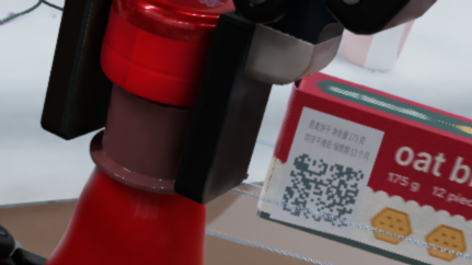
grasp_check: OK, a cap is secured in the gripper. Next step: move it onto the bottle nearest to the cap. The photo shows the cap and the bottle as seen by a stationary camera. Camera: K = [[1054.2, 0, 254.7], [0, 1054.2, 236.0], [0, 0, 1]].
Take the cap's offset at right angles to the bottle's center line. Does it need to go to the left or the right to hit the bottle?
right
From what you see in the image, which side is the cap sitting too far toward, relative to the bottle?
The left
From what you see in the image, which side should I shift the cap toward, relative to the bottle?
The right
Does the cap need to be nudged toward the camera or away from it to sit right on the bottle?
Away from it
